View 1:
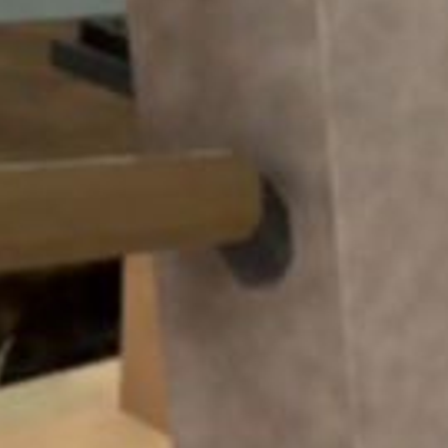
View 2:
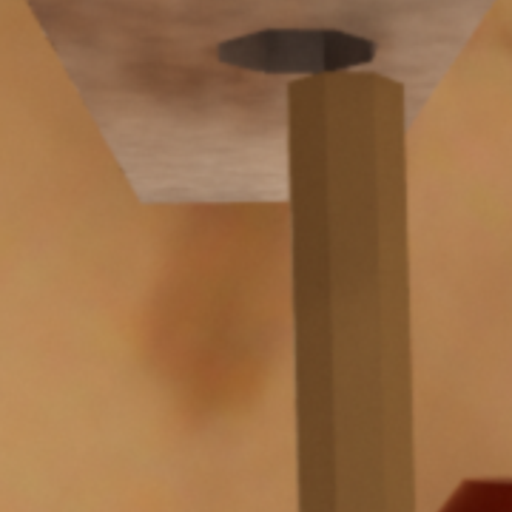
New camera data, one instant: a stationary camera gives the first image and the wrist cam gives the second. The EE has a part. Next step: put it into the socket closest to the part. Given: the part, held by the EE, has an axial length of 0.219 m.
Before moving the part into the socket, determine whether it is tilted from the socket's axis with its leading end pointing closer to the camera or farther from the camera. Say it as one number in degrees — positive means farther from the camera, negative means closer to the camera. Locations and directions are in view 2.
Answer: +3.9
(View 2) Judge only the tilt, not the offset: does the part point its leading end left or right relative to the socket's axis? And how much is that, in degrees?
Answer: 0.6 degrees right
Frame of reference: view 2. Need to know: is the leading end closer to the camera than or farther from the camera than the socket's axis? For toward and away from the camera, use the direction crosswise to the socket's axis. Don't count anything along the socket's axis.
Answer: closer
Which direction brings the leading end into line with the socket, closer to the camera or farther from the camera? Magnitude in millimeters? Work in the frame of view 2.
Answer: 4.1 mm farther
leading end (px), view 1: (234, 195)
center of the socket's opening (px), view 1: (252, 230)
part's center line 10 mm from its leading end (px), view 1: (139, 204)
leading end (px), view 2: (344, 90)
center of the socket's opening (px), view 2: (297, 52)
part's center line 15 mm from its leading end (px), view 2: (349, 291)
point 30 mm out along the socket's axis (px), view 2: (312, 437)
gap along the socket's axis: 3.9 mm
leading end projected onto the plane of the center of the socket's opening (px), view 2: (342, 36)
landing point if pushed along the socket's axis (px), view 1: (268, 189)
